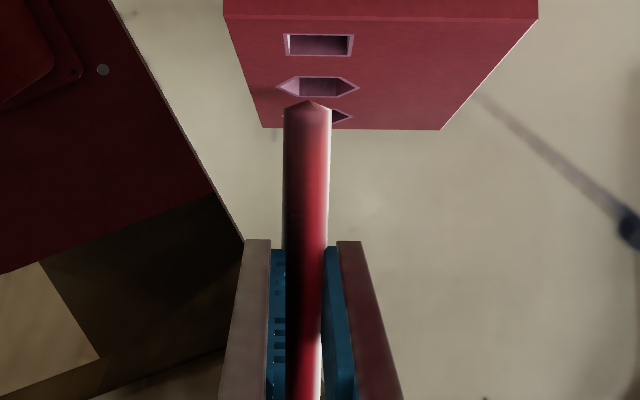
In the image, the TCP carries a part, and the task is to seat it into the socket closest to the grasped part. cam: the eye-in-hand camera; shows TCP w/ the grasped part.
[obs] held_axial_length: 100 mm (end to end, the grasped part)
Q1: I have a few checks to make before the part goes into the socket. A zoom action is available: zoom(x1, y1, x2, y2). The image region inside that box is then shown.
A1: zoom(200, 50, 410, 260)
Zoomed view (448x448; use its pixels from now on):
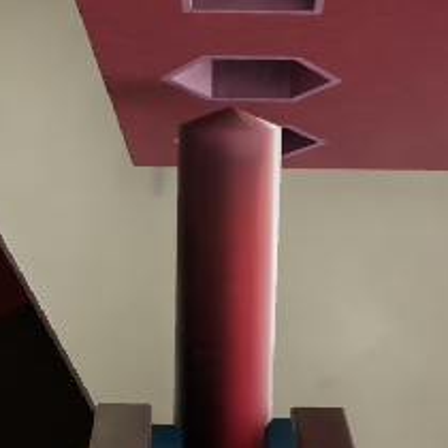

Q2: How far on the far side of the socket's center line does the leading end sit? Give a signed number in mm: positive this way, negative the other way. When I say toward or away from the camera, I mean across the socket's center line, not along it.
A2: 0

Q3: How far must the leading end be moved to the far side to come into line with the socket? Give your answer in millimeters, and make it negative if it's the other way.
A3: 0

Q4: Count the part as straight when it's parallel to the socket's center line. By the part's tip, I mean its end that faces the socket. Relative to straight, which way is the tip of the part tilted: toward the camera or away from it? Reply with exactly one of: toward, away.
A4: toward

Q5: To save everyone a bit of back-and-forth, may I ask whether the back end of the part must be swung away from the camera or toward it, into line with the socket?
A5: Toward
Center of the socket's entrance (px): (251, 79)
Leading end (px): (230, 106)
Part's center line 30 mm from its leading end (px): (223, 389)
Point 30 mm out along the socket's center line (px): (247, 377)
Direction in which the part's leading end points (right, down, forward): [0.03, -0.96, -0.28]
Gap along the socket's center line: 3 mm
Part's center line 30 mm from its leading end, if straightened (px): (226, 405)
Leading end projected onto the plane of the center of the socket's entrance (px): (230, 79)
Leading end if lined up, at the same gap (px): (250, 106)
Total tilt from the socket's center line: 22.2 degrees
